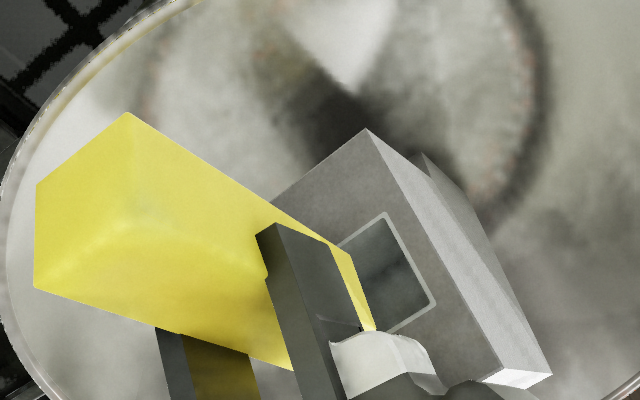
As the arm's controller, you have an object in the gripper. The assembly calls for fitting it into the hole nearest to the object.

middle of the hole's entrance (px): [362, 287]

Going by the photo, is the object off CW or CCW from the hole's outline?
It's off 3° CW.
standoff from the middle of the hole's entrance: 8 mm
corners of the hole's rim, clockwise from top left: [303, 273], [383, 216], [431, 303], [341, 359]

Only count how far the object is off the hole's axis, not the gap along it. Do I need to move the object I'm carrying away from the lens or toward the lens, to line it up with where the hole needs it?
I need to move it toward the lens.

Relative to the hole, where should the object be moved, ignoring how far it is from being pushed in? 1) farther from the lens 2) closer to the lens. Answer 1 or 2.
2

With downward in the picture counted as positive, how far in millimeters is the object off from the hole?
+9 mm

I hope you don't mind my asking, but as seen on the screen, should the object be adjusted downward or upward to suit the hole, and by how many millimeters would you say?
Upward, 9 mm

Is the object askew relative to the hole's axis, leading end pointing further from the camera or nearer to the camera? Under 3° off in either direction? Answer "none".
nearer

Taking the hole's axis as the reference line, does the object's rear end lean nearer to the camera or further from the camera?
further
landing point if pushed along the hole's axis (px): [339, 315]
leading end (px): [325, 313]
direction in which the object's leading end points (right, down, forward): [0.54, 0.40, 0.74]

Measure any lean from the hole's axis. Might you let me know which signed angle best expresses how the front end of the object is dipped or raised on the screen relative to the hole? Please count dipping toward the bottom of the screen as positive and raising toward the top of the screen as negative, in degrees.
+8°
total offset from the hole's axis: 11 mm
